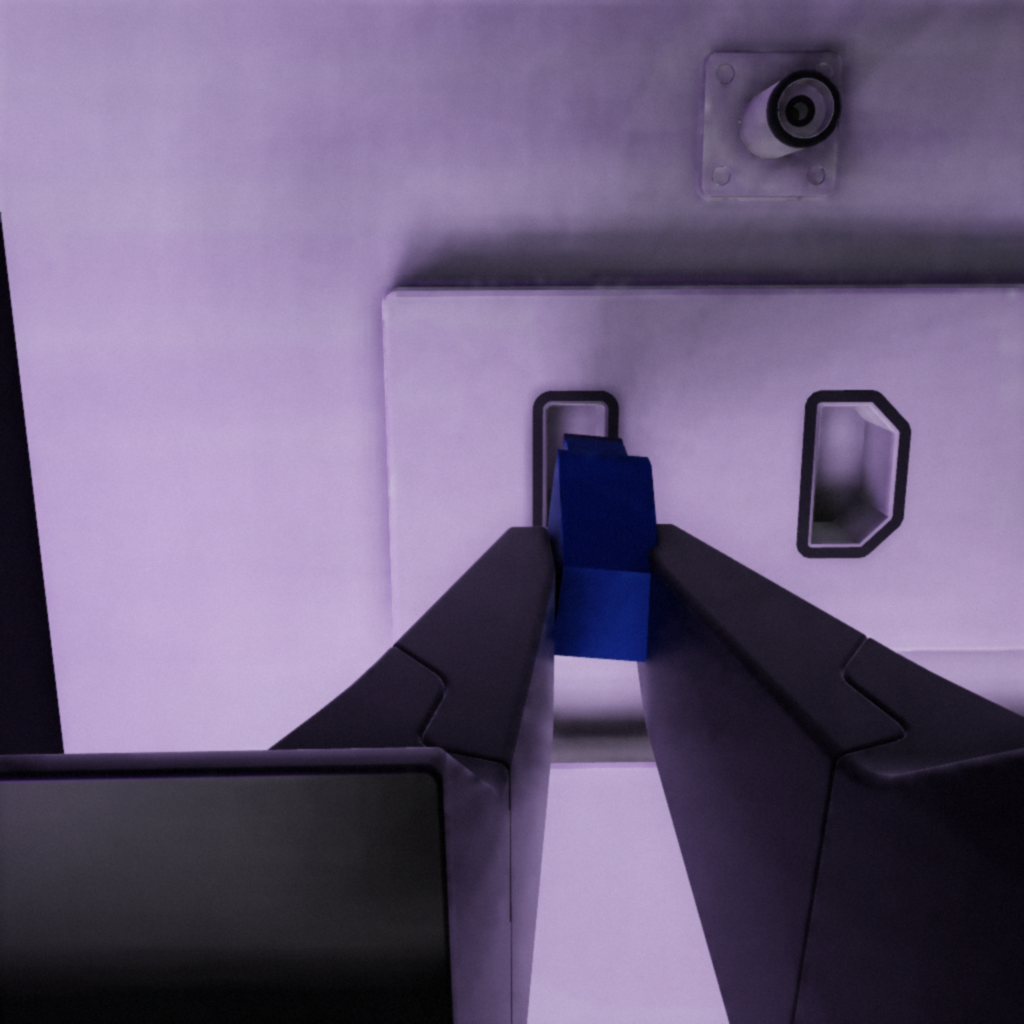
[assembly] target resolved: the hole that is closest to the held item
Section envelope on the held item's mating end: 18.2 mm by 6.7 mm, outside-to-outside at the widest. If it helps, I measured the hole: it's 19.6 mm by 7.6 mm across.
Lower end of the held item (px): [582, 508]
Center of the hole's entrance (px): [575, 478]
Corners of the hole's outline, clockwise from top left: [546, 405], [605, 404], [602, 549], [545, 550]
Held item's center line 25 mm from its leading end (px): [604, 612]
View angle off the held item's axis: 24°
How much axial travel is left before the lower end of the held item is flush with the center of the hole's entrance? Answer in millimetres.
Can't tell exactly when looking along the axis: probably 8 to 23 mm. A side view would help.
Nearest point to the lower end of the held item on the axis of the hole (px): [584, 505]
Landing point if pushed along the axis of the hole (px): [573, 481]
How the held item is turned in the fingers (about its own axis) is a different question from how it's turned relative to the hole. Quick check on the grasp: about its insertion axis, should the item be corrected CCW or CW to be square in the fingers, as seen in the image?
CCW
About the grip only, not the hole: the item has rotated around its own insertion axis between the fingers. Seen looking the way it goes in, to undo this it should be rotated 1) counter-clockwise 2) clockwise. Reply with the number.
1
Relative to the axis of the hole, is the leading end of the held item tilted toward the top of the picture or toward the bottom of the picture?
Up
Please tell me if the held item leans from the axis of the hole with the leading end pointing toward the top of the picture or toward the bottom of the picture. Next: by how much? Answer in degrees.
Up, 10°
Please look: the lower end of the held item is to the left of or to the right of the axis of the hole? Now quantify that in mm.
Left, 0.3 mm
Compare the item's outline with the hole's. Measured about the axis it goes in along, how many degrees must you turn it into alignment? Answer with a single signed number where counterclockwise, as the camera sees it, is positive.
+6 degrees
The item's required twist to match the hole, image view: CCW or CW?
CCW
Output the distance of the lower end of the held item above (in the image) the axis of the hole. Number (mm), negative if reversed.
-0.4
